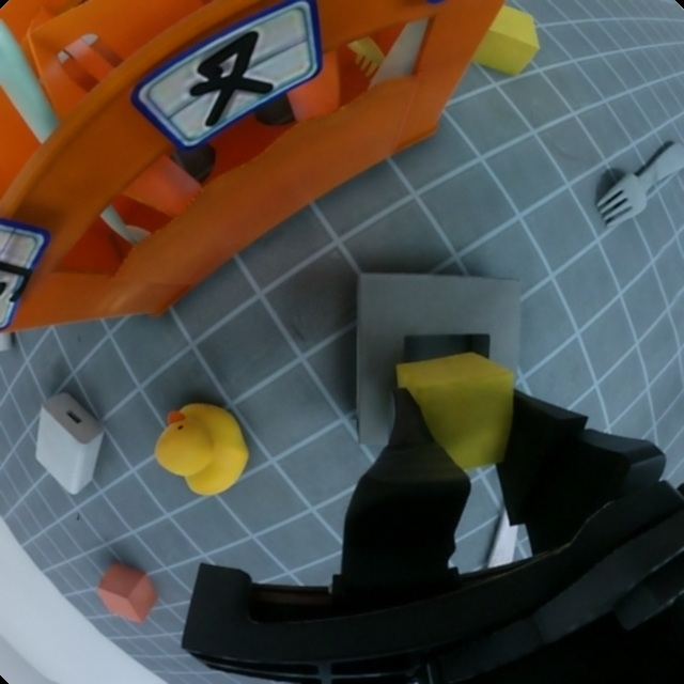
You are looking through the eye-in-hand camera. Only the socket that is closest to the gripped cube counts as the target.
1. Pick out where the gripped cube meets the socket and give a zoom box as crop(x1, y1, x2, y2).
crop(350, 250, 570, 470)
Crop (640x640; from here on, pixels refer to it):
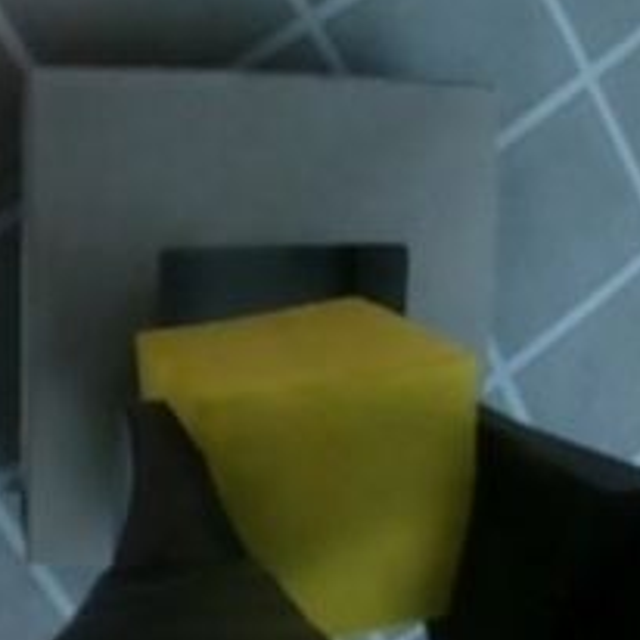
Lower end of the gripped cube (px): [255, 428]
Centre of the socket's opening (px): [282, 377]
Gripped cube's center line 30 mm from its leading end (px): [327, 502]
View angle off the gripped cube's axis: 25°
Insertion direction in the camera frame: [0.02, -0.11, 0.99]
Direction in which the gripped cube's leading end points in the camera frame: [-0.01, -0.14, 0.99]
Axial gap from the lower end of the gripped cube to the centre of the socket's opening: 3 mm
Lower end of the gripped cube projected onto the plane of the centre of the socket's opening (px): [251, 423]
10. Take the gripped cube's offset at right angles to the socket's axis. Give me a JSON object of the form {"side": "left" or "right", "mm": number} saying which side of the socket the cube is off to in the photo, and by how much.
{"side": "left", "mm": 5}
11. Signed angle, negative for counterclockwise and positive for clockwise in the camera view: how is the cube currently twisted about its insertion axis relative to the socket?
-7°
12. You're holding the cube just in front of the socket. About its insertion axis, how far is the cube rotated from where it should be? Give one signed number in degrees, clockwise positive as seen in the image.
-7°
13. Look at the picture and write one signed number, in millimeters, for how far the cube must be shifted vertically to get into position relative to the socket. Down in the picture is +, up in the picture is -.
-7 mm
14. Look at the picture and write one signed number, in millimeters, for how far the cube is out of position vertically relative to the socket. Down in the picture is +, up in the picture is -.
+7 mm
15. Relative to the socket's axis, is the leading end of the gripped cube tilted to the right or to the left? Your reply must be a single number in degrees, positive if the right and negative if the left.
-2
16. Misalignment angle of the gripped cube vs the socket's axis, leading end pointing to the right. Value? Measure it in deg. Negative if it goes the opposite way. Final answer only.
-2
